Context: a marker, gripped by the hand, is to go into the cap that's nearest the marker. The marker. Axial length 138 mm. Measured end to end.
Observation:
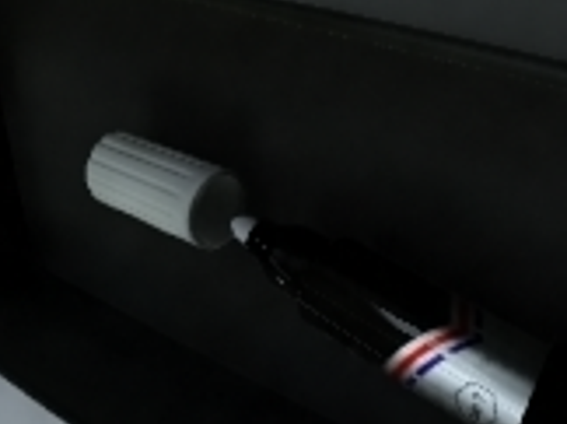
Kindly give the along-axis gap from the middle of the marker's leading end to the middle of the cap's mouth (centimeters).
0.2 cm
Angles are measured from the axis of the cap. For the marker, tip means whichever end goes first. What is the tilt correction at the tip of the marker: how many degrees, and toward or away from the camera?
4° away from the camera
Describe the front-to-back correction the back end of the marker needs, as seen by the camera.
Leaning toward the camera
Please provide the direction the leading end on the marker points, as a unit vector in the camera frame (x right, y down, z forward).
[-0.77, -0.38, 0.51]
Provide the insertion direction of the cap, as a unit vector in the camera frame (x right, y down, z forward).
[-0.79, -0.23, 0.56]
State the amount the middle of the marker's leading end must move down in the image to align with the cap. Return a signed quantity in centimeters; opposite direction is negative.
-0.1
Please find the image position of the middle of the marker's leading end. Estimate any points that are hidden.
(233, 220)
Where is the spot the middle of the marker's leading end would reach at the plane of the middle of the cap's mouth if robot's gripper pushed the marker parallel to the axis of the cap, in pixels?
(223, 216)
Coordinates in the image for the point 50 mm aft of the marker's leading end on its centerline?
(484, 371)
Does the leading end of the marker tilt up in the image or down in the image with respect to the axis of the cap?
Up
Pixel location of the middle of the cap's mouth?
(219, 210)
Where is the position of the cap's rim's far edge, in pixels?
(240, 219)
